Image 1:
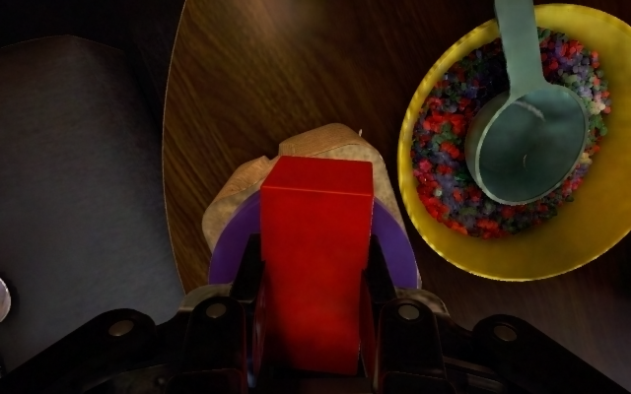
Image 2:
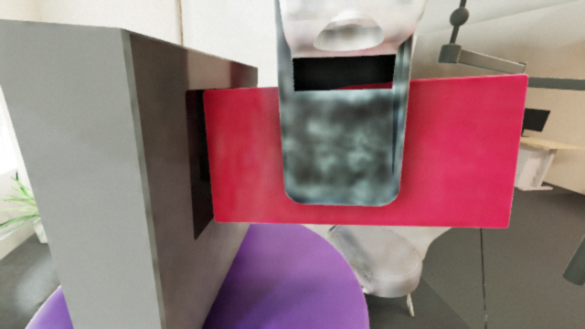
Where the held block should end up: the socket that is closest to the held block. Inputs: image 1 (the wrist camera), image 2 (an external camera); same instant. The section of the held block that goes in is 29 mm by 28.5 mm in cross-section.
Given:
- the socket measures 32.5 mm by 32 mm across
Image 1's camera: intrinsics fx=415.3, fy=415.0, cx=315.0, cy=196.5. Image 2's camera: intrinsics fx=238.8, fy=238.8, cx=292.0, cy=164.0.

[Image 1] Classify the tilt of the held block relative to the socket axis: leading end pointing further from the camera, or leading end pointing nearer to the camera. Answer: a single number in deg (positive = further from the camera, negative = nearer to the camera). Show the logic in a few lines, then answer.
If it were straight, the held block would be seen about 56° from end-on
It's seen about 49° from end-on
Its rear end leans 56 - 49 = 7° nearer to the camera, so its leading end points further from the camera
=> +7
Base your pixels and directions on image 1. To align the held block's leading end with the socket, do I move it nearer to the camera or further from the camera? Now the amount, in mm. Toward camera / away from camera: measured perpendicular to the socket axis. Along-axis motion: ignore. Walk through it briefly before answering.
Image 1: leading end at (314, 339), socket at (320, 346)
Image 2: leading end at (232, 151), socket at (220, 152)
Let g be the gap along the axis, d the offset away from image 1's camera, and s the offset to the right in image 1
s ≈ -2.0 mm
In image 1 it looks 2.0 mm out along the axis: 0.83 g + 0.56 d = 2.0
In image 2 it looks -0.6 mm across the axis (down is positive): 0.97 d + 0.26 s = -0.6
Solving: g = 2.5 mm, d = -0.1 mm
=> Further, 0.1 mm
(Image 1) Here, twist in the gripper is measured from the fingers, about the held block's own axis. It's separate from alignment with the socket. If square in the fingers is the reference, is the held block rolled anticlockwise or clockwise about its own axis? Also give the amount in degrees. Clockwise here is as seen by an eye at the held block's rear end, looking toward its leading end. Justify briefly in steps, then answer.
Across its leading end, its midline runs from (271, 335) to (357, 344)
Square in the fingers, that would run from (271, 338) to (357, 341)
So it's rolled about 6° clockwise
=> Clockwise, 6°
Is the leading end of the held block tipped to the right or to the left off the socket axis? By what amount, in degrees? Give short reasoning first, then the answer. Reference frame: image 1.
Leading end at (314, 339)
50 mm back along its center line: (321, 202)
If it were straight, that would be at (315, 195)
The difference has a component of 5.3 px to the right
At about 3.36 px/mm, that's 5.3 / 3.36 = 1.6 mm
Its rear end leans asin(1.6 / 50) = 2° that way, so its leading end points to the left
=> Left, 2°
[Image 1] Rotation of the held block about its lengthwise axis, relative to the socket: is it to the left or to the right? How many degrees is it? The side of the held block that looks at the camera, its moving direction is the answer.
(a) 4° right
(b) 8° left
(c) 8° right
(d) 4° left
b
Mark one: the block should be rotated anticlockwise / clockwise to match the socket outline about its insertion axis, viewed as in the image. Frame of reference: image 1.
anticlockwise
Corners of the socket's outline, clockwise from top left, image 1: (274, 321), (361, 320), (376, 377), (268, 379)
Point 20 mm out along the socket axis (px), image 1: (320, 292)
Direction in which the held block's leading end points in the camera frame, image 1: [-0.04, 0.93, 0.37]
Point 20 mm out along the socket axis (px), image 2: (296, 160)
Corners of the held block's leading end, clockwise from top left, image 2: (200, 89), (246, 101), (251, 188), (213, 223)
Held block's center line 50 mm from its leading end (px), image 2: (430, 148)
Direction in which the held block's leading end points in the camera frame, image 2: [-0.99, 0.01, 0.13]
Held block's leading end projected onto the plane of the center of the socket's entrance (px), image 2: (223, 150)
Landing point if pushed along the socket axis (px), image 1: (314, 346)
